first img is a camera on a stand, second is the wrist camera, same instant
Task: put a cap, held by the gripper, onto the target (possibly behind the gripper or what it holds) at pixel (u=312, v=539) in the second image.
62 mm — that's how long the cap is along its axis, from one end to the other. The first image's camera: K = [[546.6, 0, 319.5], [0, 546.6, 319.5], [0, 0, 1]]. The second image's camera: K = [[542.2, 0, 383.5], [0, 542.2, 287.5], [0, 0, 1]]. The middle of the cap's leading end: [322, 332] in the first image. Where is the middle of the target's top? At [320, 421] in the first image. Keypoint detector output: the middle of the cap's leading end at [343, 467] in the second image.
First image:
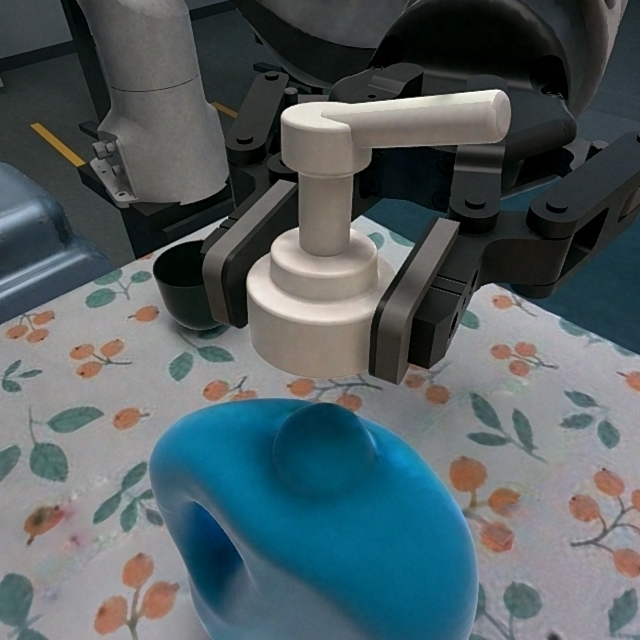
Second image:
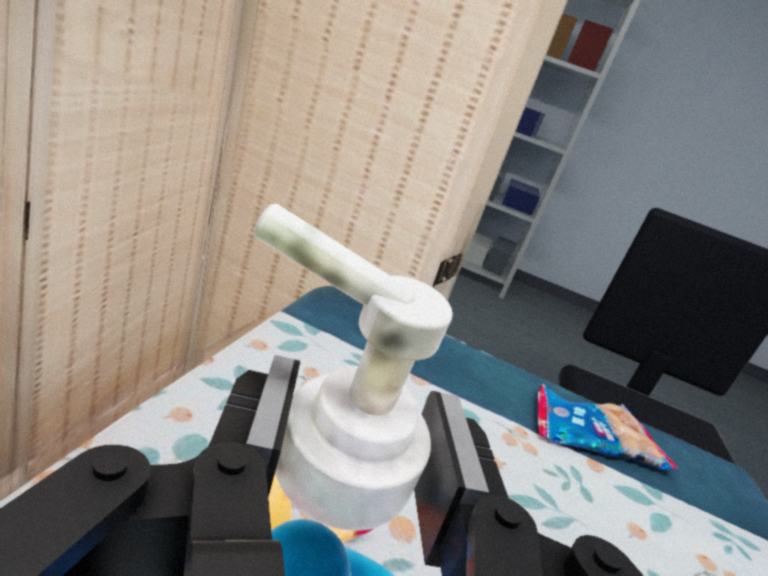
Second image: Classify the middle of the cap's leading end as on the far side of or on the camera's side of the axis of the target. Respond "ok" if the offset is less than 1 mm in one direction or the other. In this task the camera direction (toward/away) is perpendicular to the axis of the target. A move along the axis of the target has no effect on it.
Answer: camera's side
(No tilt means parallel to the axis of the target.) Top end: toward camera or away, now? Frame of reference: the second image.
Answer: toward
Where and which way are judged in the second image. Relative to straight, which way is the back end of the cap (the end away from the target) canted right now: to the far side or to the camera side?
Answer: Camera side
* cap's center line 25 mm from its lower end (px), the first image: [323, 243]
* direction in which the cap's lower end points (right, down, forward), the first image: [-0.01, 0.81, 0.59]
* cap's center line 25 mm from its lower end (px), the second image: [372, 396]
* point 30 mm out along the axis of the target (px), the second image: [342, 460]
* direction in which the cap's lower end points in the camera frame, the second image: [-0.31, 0.82, 0.49]
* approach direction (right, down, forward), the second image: [-0.31, 0.87, 0.38]
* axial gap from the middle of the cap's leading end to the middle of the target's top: 31 mm
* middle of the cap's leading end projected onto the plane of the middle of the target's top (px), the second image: [311, 551]
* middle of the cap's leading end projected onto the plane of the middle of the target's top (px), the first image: [326, 411]
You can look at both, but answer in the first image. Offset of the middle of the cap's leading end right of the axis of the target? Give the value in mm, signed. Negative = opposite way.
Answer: 2
